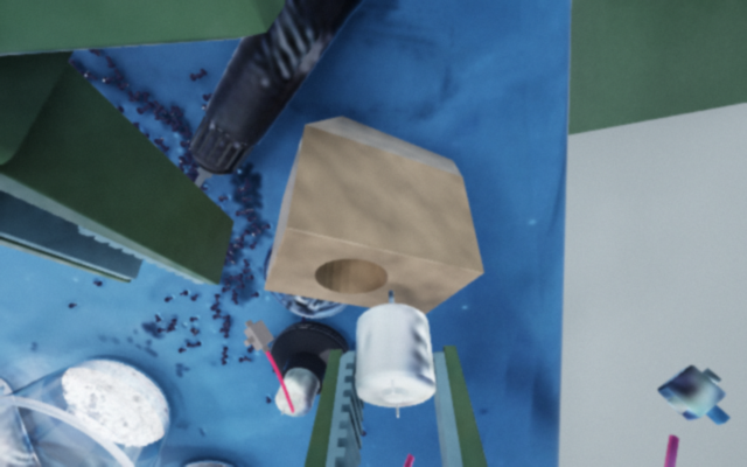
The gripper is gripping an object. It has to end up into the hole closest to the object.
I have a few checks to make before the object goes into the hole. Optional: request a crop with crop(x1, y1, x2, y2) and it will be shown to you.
crop(200, 97, 570, 467)
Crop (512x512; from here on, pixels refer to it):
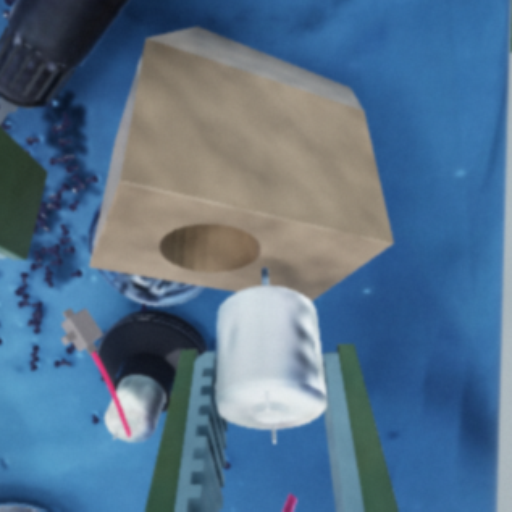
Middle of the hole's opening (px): (210, 250)
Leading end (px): (264, 269)
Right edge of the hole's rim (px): (261, 250)
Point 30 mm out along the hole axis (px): (205, 368)
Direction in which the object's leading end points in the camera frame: [0.01, -0.69, 0.73]
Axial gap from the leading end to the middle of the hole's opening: 4 mm
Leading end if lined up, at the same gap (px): (209, 263)
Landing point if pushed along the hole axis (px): (264, 256)
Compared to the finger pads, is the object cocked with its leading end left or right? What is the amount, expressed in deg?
Left, 1°
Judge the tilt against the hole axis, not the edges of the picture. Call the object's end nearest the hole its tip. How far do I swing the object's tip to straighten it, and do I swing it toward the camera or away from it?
11°, toward the camera
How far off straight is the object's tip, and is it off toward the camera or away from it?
11°, away from the camera
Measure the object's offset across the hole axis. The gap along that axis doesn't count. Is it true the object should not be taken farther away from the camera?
Yes
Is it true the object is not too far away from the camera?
No
